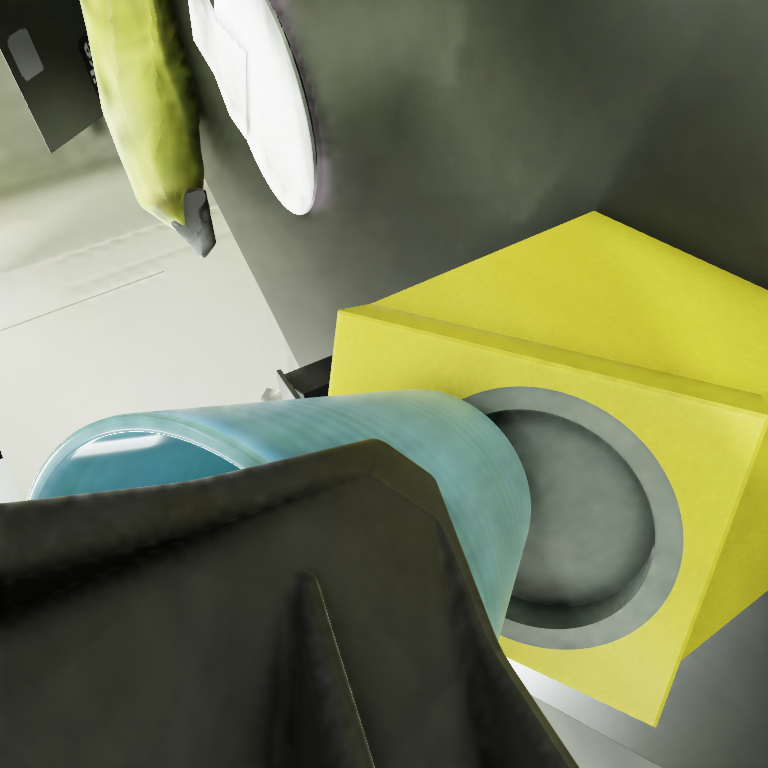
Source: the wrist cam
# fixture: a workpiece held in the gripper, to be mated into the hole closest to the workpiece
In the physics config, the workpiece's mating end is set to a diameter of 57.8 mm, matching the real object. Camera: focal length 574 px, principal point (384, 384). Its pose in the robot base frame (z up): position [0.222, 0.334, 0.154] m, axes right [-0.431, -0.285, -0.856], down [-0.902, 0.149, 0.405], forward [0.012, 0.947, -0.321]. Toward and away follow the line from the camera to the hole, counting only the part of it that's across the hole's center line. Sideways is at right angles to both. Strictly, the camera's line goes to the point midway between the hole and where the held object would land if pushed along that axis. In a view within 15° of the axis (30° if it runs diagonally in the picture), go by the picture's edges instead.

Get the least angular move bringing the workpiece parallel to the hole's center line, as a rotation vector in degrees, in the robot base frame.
[0, -1, -1]
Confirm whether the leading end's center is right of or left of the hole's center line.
left
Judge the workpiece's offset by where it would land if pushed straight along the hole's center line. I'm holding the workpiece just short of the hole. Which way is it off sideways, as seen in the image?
Left.
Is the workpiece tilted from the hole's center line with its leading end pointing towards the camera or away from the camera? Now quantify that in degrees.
away, 1°
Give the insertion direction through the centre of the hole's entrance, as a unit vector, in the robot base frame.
[0.00, 0.65, -0.76]
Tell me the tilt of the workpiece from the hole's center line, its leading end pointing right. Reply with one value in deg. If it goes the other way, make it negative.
2
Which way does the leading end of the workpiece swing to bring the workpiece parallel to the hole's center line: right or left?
left
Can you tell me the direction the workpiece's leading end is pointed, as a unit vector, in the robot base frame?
[-0.03, 0.65, -0.76]
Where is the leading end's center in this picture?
(428, 490)
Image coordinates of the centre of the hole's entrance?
(527, 522)
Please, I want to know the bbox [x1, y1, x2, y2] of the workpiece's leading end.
[340, 388, 531, 589]
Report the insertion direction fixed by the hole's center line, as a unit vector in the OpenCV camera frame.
[0.46, -0.21, 0.86]
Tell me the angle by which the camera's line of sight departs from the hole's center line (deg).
29°
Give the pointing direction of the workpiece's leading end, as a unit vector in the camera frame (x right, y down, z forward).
[0.48, -0.18, 0.86]
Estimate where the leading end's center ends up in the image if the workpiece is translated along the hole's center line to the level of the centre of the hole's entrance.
(435, 484)
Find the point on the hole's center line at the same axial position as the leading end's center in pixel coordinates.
(522, 530)
